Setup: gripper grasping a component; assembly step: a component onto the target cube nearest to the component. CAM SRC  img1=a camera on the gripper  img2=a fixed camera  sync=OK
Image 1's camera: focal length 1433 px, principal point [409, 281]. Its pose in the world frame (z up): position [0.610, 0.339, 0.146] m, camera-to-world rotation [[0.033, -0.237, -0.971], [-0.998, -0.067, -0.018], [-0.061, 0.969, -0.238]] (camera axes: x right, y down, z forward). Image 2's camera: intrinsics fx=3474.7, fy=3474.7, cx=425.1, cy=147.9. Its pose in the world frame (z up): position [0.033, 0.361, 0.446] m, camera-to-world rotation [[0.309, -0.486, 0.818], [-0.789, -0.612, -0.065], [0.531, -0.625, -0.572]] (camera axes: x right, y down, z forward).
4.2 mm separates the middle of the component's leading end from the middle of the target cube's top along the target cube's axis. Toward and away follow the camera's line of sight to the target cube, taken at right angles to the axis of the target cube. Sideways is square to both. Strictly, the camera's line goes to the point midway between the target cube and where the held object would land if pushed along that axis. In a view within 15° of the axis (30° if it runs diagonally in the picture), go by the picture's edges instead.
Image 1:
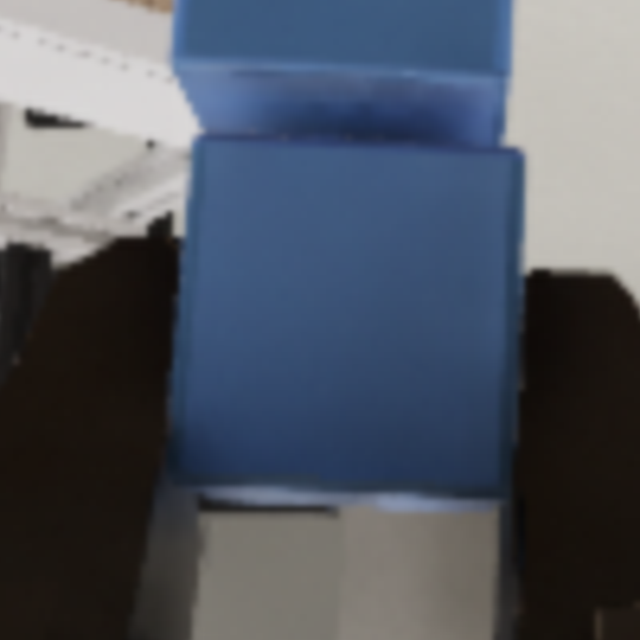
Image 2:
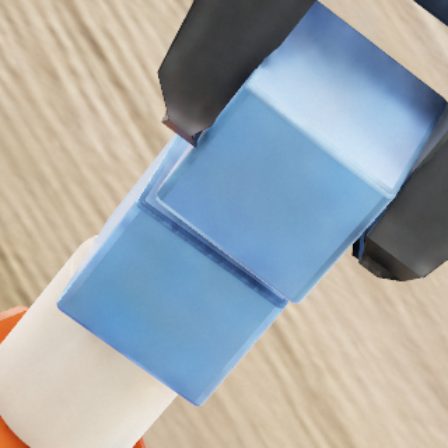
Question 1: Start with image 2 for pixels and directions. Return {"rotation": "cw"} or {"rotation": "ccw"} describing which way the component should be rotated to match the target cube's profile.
{"rotation": "ccw"}

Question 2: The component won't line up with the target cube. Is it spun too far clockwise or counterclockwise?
It's spun 2° too far clockwise.

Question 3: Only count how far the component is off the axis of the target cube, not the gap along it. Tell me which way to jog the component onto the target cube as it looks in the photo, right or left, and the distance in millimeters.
Left, 1.9 millimeters

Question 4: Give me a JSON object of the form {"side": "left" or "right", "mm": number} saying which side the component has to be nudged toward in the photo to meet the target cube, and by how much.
{"side": "left", "mm": 1.9}

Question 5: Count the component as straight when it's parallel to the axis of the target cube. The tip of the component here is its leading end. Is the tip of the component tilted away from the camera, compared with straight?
Yes

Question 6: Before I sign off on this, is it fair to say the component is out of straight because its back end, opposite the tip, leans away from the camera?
No

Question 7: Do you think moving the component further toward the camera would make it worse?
Yes

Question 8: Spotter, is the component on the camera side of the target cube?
Yes

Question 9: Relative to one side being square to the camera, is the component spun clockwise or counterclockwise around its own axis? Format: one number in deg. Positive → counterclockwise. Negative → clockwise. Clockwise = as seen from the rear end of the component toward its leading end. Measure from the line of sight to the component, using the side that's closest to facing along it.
5

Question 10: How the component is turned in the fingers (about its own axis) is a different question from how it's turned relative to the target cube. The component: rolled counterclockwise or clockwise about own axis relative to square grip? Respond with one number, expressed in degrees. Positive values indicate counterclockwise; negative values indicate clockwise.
-1

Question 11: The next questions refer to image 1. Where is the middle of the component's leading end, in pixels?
[363, 180]

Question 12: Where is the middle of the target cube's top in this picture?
[348, 129]

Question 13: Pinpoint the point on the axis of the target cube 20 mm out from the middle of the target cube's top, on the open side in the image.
[332, 337]

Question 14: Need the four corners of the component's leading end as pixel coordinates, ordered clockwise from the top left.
[189, 127], [528, 143], [505, 224], [230, 211]

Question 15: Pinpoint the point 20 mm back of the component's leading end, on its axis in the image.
[352, 389]

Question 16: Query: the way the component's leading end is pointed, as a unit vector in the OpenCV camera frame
[0.05, -0.98, 0.20]

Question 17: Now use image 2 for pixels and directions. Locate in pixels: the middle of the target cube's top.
[238, 207]

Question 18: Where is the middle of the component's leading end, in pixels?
[255, 205]

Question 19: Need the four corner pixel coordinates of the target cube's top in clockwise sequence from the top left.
[192, 109], [337, 214], [287, 308], [135, 199]

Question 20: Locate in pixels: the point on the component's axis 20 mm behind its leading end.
[318, 131]

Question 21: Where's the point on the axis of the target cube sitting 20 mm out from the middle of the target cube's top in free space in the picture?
[301, 130]

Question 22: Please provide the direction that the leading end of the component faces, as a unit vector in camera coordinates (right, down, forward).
[-0.53, 0.60, 0.60]

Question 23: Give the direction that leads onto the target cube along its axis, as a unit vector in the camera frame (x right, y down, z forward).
[-0.53, 0.62, 0.57]

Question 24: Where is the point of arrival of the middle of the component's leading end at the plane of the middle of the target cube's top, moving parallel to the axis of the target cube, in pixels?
[242, 221]

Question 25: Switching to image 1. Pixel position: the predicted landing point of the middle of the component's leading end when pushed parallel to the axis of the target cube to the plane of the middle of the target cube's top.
[366, 139]
